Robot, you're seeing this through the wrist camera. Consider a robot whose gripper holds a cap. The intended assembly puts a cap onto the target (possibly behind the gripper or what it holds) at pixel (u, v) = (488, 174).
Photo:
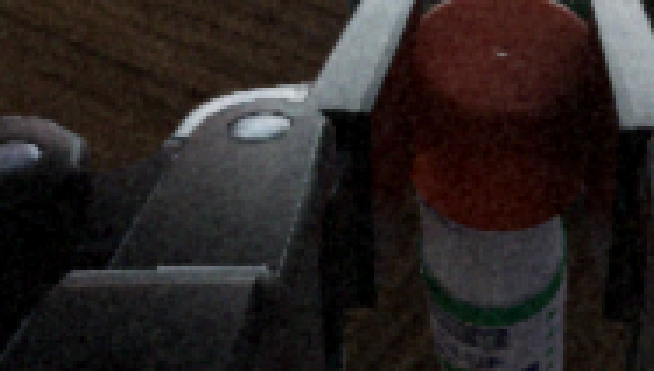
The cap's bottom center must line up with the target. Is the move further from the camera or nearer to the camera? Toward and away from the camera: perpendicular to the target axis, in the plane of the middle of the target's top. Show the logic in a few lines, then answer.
Bottom at (497, 154), target at (488, 174)
Gap along the axis ≈ 12.2 mm
Pushed straight on, it lands at (500, 203)
Its miss has a component of 30.0 px nearer to the camera
Scale that way ≈ 5.27 px/mm
Offset = 30.0 / 5.27 = 5.7 mm
So: further
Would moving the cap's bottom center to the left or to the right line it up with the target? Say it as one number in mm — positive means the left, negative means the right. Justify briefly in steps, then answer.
Bottom at (497, 154), target at (488, 174)
Gap along the axis ≈ 12.2 mm
Pushed straight on, it lands at (500, 203)
Its miss has a component of 10.7 px to the right
Scale that way ≈ 6.32 px/mm
Offset = 10.7 / 6.32 = 1.7 mm
So: +1.7
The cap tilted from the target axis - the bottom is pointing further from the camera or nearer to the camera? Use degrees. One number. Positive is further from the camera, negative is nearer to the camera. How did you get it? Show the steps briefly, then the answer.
Bottom at (497, 154)
20 mm back along its center line: (502, 56)
If it were straight, that would be at (492, 56)
The difference has a component of 0.1 px nearer to the camera
At about 5.47 px/mm, that's 0.1 / 5.47 = 0.0 mm
Its top leans asin(0.0 / 20) = 0° that way
So: 0
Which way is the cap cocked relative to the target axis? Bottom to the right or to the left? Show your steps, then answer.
Bottom at (497, 154)
20 mm back along its center line: (502, 56)
If it were straight, that would be at (492, 56)
The difference has a component of 9.4 px to the right
At about 7.72 px/mm, that's 9.4 / 7.72 = 1.2 mm
Its top leans asin(1.2 / 20) = 3° that way, so its bottom points to the left
So: left
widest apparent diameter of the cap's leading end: 180 px
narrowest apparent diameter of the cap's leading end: 144 px
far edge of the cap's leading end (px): (493, 87)
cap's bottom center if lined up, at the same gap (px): (484, 124)
